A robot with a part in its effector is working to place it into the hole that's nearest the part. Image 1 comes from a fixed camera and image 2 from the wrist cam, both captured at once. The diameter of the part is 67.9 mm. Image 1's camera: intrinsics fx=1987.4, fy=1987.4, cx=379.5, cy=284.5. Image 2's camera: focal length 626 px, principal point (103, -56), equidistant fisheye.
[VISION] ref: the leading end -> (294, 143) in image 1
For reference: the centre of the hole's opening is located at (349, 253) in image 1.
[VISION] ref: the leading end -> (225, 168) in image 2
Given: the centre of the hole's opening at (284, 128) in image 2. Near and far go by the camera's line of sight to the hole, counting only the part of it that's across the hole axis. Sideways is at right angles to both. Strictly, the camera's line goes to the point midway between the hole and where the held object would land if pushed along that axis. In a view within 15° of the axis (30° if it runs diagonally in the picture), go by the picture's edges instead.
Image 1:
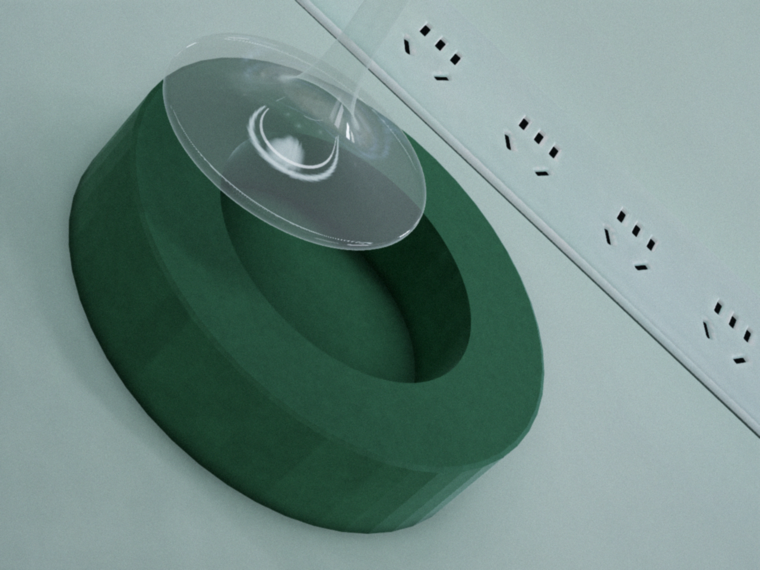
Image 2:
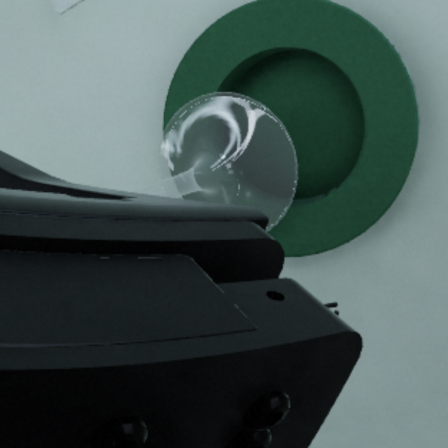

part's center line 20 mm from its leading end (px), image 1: (335, 80)
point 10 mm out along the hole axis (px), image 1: (374, 228)
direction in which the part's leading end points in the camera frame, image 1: [-0.49, 0.66, 0.57]
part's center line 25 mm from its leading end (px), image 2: (198, 178)
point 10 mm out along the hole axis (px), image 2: (278, 129)
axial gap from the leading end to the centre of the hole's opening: 15.7 mm
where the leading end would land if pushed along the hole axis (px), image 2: (237, 163)
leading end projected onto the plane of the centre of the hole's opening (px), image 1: (256, 184)
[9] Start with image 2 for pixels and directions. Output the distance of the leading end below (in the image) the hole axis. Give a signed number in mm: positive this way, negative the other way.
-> 8.8
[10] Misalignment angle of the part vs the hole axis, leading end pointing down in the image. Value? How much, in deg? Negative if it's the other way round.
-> -1
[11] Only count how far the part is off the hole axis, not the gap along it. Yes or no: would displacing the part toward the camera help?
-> Yes
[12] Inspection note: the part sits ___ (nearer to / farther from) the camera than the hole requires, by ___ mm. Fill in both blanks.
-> Farther from, 26.5 mm
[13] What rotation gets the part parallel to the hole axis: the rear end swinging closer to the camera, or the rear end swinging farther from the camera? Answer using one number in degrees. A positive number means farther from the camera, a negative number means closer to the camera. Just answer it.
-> -8
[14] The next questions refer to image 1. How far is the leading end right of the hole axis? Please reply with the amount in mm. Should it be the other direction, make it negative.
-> -27.2
